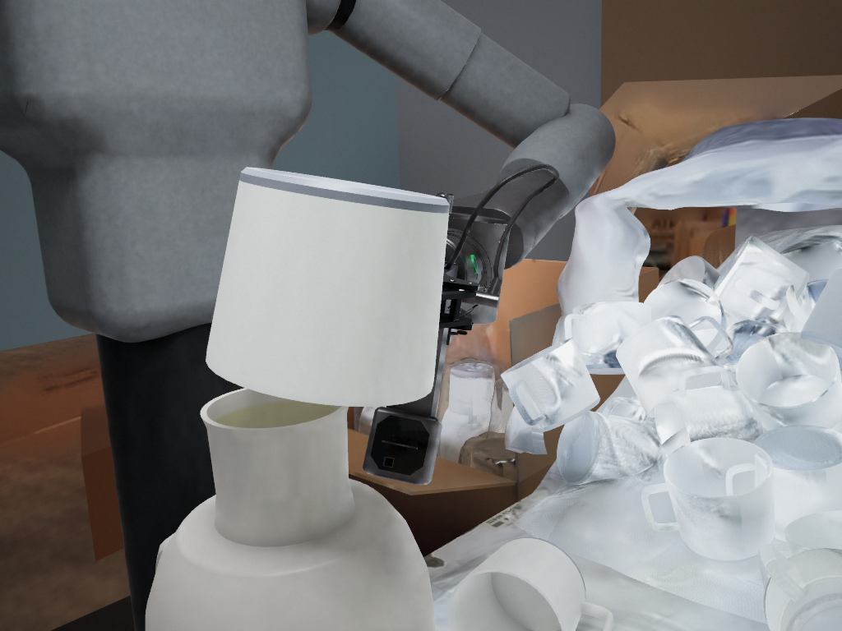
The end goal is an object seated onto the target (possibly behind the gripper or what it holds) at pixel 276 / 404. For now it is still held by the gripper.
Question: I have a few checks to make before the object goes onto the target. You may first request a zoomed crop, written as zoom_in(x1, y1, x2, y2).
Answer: zoom_in(100, 80, 520, 500)
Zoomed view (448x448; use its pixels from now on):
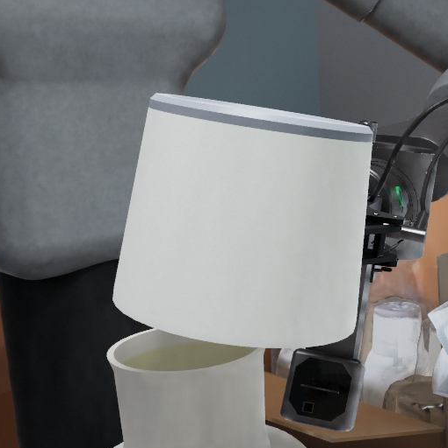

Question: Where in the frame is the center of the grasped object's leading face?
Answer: (236, 307)

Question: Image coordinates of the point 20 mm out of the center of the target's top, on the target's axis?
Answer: (184, 296)

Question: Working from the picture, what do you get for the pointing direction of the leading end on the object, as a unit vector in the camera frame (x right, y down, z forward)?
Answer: [-0.16, 0.97, 0.18]

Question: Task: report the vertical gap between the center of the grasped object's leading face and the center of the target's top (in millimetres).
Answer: 16.8

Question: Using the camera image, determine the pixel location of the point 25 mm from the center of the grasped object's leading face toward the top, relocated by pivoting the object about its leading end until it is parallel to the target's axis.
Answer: (232, 243)

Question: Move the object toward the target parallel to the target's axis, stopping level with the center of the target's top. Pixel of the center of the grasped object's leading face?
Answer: (239, 350)

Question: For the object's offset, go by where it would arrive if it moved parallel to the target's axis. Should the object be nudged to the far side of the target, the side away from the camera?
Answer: Yes

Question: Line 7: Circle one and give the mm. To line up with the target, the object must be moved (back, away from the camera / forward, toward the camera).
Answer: Back, away from the camera, 11.5 mm

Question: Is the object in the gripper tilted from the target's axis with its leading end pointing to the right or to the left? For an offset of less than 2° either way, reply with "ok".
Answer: Left

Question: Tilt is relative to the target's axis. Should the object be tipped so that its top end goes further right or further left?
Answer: left
